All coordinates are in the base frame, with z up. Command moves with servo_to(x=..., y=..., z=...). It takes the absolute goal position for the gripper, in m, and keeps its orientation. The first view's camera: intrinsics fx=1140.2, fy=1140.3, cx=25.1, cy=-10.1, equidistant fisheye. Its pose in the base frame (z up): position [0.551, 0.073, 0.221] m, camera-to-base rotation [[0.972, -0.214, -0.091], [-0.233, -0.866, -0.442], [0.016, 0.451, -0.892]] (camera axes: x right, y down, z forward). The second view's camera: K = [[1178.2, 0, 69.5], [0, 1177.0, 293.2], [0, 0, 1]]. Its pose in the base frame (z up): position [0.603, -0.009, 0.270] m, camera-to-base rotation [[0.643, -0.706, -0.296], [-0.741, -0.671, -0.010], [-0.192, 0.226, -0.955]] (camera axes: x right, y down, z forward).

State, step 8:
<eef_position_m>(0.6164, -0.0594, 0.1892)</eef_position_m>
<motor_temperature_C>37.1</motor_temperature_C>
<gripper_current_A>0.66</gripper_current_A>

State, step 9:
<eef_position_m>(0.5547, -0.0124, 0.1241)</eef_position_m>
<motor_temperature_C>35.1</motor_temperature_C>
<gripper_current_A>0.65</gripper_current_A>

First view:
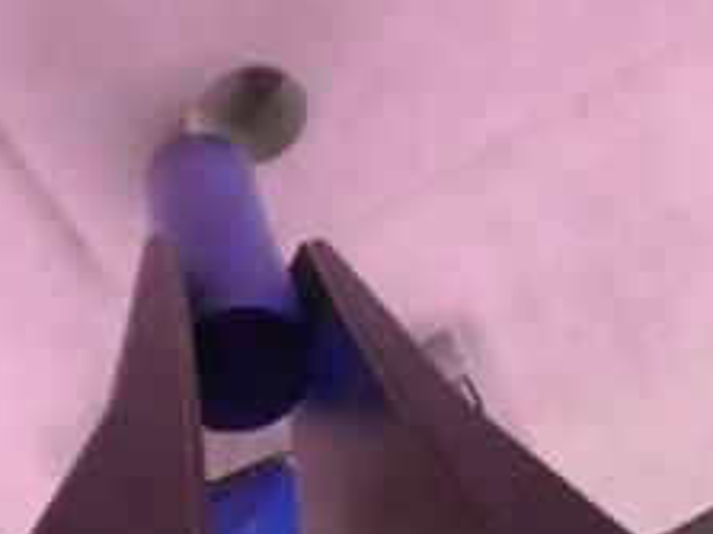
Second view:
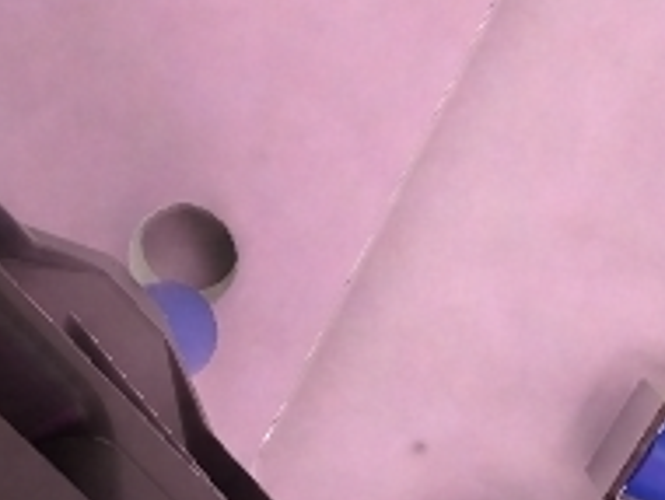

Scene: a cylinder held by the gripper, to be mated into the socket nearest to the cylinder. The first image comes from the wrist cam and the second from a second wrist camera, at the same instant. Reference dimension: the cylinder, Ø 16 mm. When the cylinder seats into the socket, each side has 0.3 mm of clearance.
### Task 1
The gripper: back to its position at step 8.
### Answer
servo_to(x=0.6164, y=-0.0594, z=0.1892)
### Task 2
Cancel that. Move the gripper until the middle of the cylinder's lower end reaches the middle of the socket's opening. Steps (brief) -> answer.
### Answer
Now at (0.5547, -0.0124, 0.1241)
Move by (0.0091, 0.0059, -0.0049)
x: 0.5547 + 0.0091 = 0.5638
y: -0.0124 + 0.0059 = -0.0065
z: 0.1241 - 0.0049 = 0.1192
Answer: servo_to(x=0.5638, y=-0.0065, z=0.1192)
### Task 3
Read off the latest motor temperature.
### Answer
35.1 C
